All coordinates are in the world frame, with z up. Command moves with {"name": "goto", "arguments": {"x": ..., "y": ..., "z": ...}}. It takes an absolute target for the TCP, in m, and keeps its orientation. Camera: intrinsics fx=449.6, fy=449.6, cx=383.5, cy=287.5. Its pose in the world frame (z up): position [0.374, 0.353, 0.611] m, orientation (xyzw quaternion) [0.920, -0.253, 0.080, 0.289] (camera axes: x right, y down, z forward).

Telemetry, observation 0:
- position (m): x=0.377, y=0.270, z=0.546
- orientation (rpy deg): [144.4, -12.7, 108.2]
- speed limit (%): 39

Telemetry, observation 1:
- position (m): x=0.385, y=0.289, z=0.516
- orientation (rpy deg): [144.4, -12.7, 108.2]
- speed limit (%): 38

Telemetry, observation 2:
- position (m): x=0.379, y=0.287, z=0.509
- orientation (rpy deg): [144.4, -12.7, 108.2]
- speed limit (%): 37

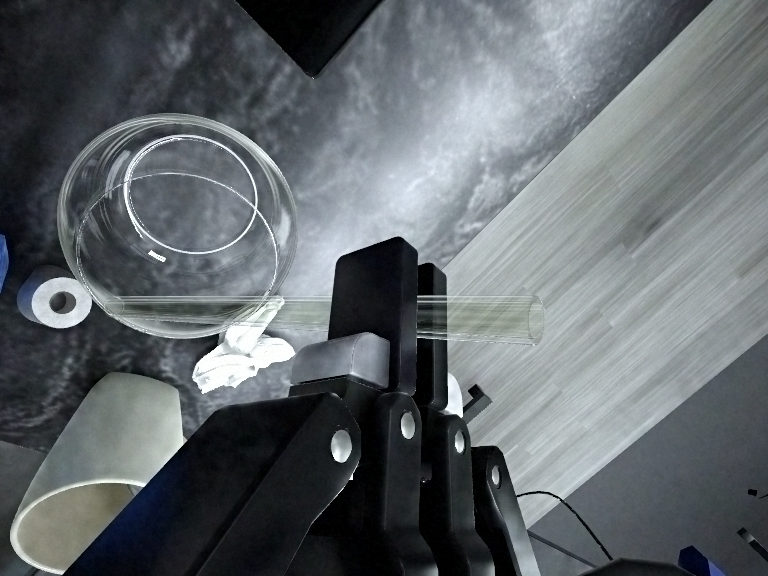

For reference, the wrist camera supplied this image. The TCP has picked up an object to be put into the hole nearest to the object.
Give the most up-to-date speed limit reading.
37%

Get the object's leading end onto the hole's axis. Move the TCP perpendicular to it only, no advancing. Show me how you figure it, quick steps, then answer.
Now at x=0.379, y=0.287, z=0.509
Move by x=-0.002, y=-0.002, z=0.002
x: 0.379 - 0.002 = 0.377
y: 0.287 - 0.002 = 0.285
z: 0.509 + 0.002 = 0.511
Answer: {"name": "goto", "arguments": {"x": 0.377, "y": 0.285, "z": 0.511}}
